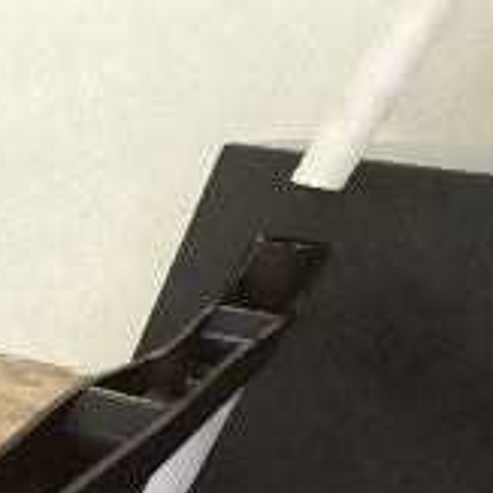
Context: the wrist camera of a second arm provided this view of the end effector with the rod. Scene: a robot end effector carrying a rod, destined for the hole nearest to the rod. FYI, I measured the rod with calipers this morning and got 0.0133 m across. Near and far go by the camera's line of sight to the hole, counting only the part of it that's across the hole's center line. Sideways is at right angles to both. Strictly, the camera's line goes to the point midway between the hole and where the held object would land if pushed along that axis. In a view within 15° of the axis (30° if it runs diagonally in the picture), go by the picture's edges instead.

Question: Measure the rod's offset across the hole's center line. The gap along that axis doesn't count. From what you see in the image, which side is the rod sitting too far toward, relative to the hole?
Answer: The left
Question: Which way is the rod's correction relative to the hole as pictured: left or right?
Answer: Right
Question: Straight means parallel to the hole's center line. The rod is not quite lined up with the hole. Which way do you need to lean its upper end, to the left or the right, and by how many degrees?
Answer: To the left, 6°
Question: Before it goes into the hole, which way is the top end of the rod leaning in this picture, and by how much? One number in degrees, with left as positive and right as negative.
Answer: -6°
